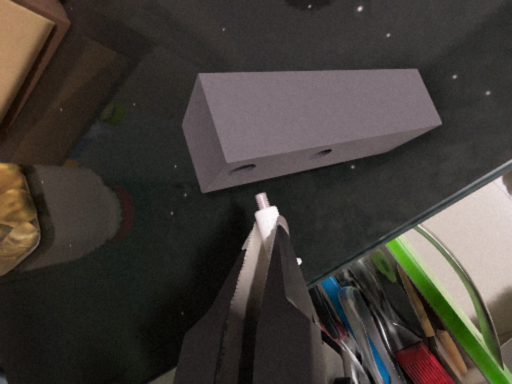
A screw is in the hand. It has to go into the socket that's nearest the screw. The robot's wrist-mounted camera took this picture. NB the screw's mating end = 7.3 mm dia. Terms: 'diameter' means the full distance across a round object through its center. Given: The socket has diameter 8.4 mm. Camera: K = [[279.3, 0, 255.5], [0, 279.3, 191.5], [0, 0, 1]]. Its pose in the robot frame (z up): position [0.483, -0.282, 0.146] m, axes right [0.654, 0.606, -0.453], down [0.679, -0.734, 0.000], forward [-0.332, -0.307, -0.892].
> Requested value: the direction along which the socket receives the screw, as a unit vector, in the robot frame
[-0.89, 0.45, 0.00]
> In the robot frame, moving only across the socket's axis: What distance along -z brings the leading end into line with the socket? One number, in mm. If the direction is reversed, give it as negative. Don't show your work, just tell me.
-8.4
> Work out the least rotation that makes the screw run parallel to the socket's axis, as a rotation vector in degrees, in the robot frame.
[0, -1, 1]
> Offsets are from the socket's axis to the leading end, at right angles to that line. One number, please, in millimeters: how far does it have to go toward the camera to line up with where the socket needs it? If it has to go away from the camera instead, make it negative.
+7.9 mm
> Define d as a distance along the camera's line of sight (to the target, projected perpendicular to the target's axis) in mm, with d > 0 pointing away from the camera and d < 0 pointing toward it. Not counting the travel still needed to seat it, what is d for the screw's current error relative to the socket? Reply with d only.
7.9
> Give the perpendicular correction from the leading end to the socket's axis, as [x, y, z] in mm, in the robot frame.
[0.4, 0.7, 8.4]
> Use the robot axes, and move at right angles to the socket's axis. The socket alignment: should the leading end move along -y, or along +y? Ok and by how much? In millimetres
+y, 0.7 mm
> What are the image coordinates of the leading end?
[259, 193]
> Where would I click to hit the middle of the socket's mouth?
[241, 170]
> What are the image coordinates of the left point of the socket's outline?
[227, 174]
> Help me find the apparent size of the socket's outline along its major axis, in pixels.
30 px
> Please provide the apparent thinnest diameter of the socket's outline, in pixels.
7 px
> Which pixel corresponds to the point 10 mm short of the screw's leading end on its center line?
[270, 224]
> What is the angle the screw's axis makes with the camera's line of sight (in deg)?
82°
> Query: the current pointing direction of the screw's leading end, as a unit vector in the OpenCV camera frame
[-0.31, -0.94, 0.14]
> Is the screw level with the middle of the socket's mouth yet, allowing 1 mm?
no
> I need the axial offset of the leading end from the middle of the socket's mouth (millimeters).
6.8 mm
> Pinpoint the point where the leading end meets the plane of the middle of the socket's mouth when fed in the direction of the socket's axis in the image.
[253, 173]
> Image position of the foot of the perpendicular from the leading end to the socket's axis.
[249, 192]
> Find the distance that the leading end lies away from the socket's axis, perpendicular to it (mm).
8.4 mm
